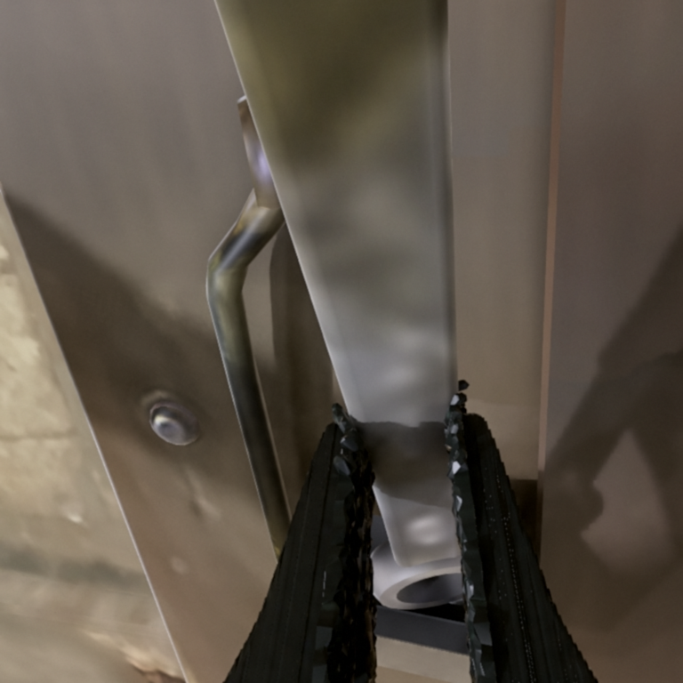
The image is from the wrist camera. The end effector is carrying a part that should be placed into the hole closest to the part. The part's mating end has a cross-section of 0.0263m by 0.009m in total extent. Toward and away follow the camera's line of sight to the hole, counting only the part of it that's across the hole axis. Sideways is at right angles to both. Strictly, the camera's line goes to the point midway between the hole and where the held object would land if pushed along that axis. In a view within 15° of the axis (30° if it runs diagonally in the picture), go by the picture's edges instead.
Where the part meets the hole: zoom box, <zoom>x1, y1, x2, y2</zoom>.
<zoom>270, 363, 590, 683</zoom>
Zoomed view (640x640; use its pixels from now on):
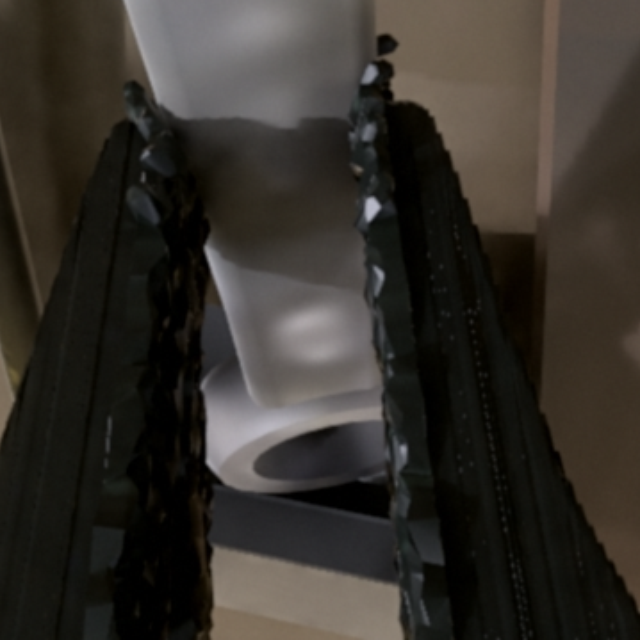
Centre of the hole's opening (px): [290, 454]
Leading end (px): [331, 446]
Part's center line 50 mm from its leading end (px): [298, 273]
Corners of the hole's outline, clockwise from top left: [185, 390], [417, 434], [403, 523], [165, 474]
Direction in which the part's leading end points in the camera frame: [0.15, 0.55, 0.82]
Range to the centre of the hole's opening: 19.3 cm
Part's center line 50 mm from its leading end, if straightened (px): [265, 286]
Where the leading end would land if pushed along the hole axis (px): [333, 451]

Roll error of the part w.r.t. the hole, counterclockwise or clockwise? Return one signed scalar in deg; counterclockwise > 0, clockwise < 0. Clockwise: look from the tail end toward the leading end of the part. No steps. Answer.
+24

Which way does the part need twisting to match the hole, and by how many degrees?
Clockwise, 24°

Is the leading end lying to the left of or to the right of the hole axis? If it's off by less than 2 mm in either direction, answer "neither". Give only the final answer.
Right

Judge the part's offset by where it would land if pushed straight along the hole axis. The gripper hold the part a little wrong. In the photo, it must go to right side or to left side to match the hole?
Left side

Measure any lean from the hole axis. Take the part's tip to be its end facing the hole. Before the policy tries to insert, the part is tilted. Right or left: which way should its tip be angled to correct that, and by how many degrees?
Right, 3 degrees

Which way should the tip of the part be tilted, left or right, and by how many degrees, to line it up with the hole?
Right, 3 degrees

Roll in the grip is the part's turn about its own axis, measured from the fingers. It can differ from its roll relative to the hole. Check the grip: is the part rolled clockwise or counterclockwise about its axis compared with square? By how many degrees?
Counterclockwise, 11°
